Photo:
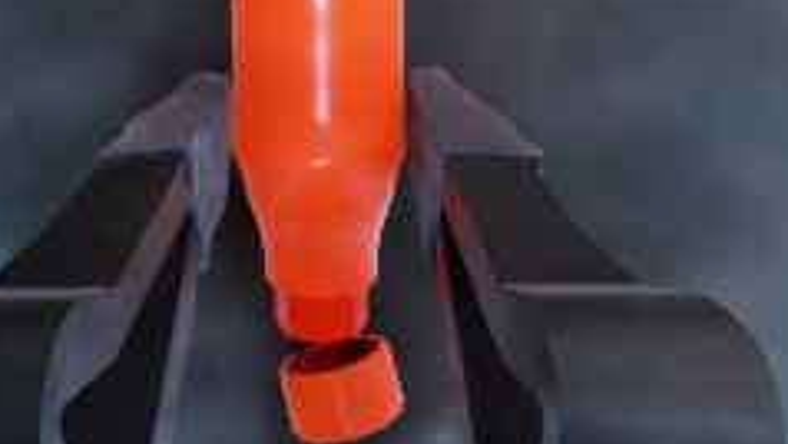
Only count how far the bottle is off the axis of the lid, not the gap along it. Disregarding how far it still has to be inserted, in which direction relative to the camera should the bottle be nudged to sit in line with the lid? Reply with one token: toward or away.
away
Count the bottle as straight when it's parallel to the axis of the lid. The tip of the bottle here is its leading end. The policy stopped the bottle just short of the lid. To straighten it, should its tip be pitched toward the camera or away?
Its tip should be pitched toward the camera.
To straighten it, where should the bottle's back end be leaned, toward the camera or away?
It should be leaned away from the camera.
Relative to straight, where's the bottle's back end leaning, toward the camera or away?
It's leaning toward the camera.
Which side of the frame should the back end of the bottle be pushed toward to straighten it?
Left
